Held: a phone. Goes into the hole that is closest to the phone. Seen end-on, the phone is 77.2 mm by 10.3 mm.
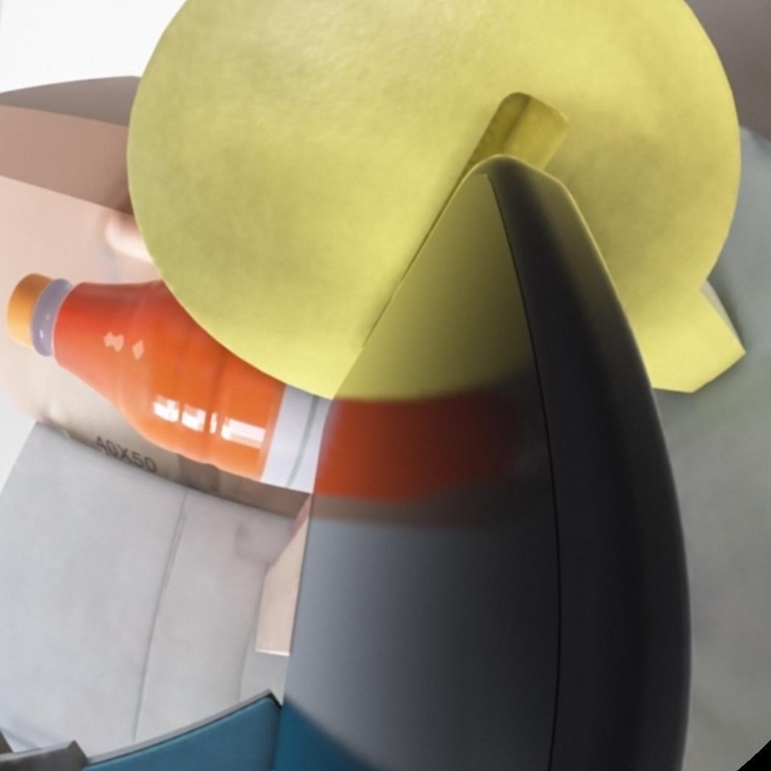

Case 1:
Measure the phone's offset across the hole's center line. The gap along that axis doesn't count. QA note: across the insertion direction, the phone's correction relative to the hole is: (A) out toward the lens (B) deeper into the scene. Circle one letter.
B
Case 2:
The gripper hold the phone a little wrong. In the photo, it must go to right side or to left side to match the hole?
Right side
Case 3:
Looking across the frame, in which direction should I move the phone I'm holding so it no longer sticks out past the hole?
To the right.
